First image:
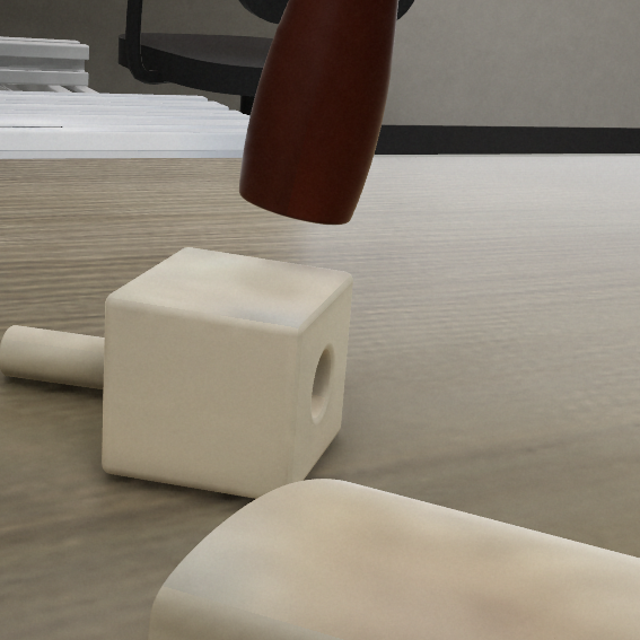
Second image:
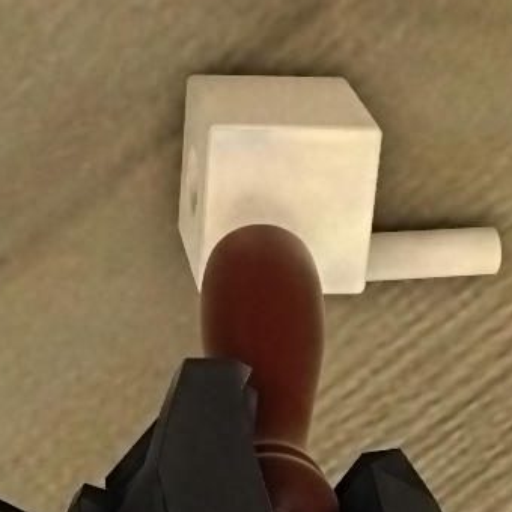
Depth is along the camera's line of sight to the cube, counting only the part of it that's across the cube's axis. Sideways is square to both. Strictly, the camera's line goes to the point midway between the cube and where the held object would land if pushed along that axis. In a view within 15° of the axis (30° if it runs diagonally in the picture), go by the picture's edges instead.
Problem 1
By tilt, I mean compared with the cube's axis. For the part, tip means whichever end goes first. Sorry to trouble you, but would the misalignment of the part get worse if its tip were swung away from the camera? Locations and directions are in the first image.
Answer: No
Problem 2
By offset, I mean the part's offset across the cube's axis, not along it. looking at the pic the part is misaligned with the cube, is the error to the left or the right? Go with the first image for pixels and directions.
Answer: to the right
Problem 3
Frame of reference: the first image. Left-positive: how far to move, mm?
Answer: 7.7 mm
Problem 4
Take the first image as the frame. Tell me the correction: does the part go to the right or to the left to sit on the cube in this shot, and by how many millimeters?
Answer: To the left, 7.7 millimeters
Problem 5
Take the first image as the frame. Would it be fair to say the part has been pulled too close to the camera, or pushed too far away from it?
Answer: pushed
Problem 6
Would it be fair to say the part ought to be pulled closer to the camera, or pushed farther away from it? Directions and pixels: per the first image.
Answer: pulled
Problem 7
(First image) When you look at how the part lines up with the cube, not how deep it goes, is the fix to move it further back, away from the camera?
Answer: No
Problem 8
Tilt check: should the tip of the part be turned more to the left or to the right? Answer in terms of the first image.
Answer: right
